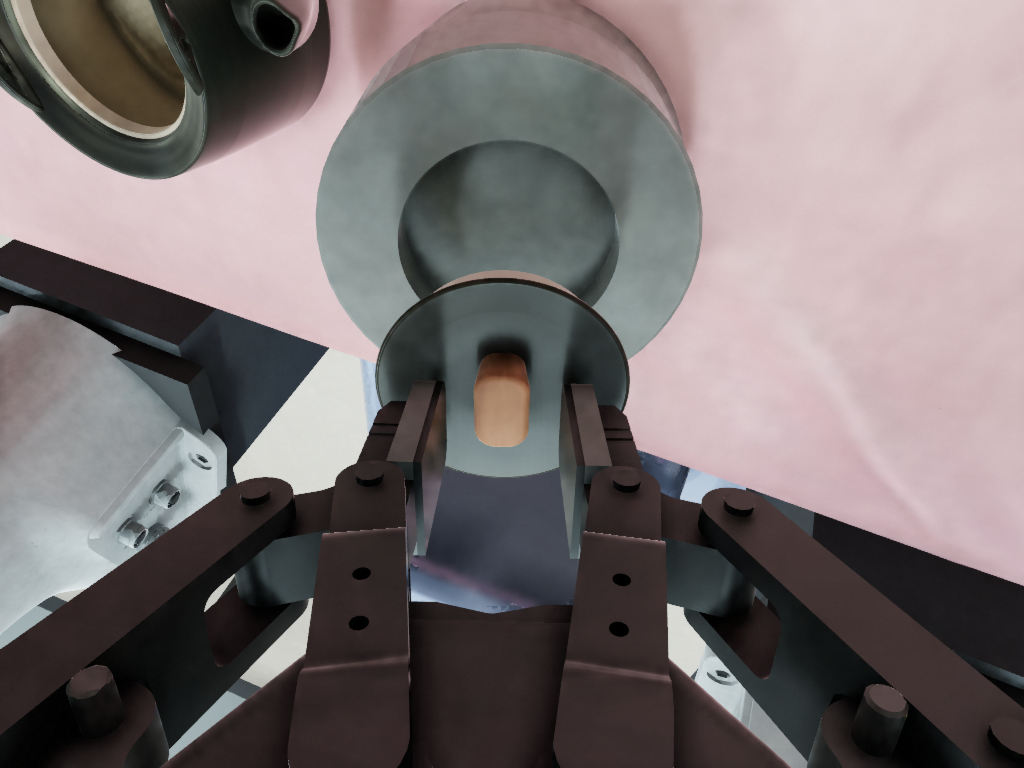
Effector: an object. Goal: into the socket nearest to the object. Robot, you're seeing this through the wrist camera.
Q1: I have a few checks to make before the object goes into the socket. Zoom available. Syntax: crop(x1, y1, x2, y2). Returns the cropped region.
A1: crop(300, 0, 780, 480)
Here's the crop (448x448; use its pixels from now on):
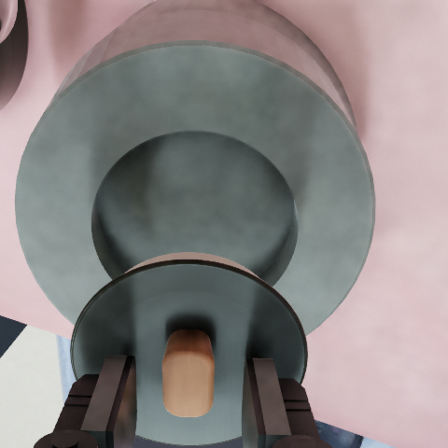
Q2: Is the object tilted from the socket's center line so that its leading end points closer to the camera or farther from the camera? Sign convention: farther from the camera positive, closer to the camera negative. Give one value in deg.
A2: 0
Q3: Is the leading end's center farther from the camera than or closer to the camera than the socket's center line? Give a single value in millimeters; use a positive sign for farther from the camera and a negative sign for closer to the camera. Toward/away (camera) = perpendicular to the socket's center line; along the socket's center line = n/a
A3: 13
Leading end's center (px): (190, 332)
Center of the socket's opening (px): (194, 233)
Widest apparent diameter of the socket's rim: 207 px
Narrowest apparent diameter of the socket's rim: 186 px
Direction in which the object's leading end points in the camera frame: [0.01, -0.63, 0.78]
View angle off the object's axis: 37 deg
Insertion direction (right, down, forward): [0.02, -0.62, 0.78]
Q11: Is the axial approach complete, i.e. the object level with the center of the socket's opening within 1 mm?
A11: No
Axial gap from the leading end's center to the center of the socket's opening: 32 mm
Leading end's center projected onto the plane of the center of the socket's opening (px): (193, 269)
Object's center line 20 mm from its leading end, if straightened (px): (187, 380)
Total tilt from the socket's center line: 1 deg
